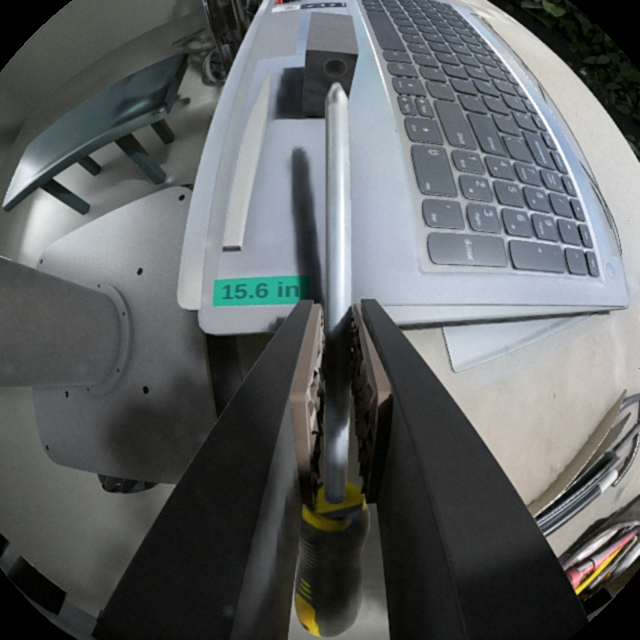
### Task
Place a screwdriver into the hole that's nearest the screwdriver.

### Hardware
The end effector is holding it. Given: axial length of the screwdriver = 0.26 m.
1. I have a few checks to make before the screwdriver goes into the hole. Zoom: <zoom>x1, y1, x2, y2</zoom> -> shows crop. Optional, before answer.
<zoom>270, 30, 420, 180</zoom>
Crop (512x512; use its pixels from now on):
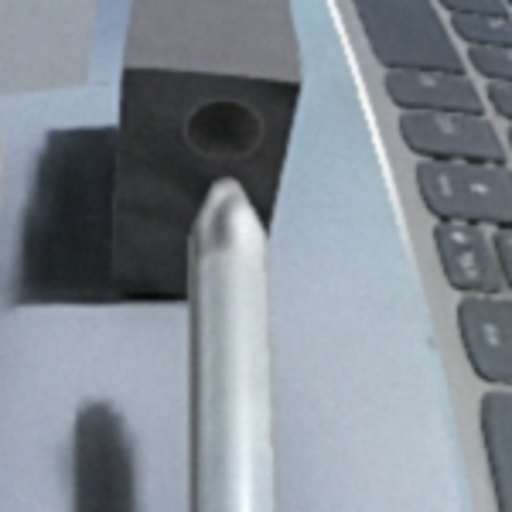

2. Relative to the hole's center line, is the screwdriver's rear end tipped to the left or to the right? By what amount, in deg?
0°

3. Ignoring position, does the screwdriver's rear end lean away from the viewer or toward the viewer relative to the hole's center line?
Away

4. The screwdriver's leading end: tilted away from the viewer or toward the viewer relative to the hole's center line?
Toward

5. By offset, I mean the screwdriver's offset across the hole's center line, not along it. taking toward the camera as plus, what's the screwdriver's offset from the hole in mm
+4.6 mm

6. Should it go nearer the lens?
No
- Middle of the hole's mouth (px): (223, 130)
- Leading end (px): (225, 180)
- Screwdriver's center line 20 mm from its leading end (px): (229, 322)
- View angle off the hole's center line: 30°
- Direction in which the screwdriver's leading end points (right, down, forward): [0.00, -1.00, -0.09]
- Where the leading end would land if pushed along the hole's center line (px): (223, 100)
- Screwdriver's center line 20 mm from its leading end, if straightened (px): (227, 291)
